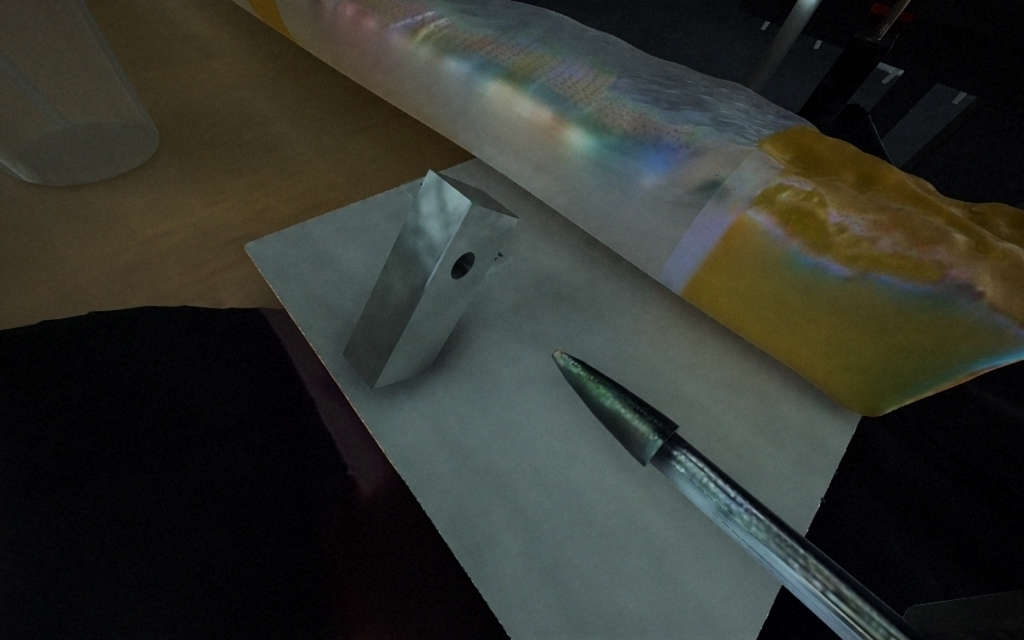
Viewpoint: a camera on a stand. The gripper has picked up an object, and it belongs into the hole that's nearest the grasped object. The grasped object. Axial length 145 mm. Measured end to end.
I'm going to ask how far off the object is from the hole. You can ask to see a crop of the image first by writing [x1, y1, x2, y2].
[400, 150, 740, 490]
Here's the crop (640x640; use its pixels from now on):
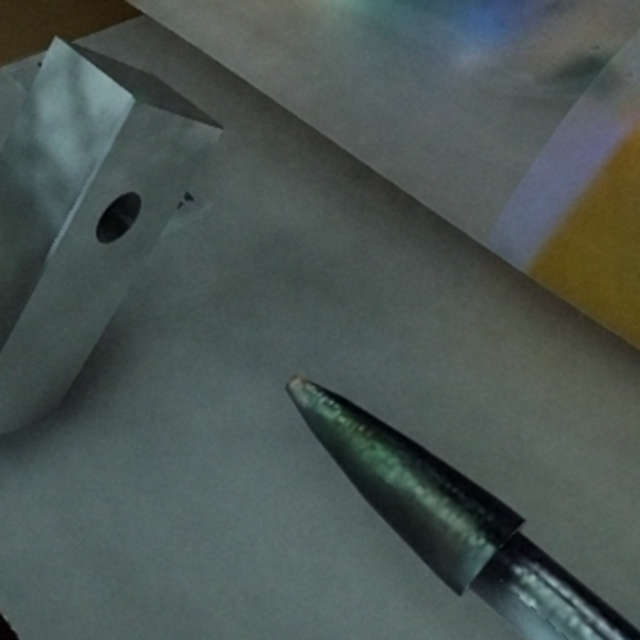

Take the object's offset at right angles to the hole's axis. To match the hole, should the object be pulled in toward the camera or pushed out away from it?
Pulled in

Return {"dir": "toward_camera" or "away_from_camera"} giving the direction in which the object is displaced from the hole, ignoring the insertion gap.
{"dir": "away_from_camera"}

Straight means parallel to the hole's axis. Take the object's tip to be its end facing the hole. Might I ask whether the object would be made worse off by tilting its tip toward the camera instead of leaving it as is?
No

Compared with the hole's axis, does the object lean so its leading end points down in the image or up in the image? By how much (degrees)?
down, 1 degree

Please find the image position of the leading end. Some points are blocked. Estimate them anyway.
(291,382)

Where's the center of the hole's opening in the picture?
(118,218)

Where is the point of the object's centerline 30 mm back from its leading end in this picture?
(503,563)

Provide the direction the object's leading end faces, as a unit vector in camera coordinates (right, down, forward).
[-0.64, -0.55, 0.54]

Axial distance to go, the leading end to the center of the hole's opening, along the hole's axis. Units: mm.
32.5 mm

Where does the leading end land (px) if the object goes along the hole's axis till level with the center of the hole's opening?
(117,228)
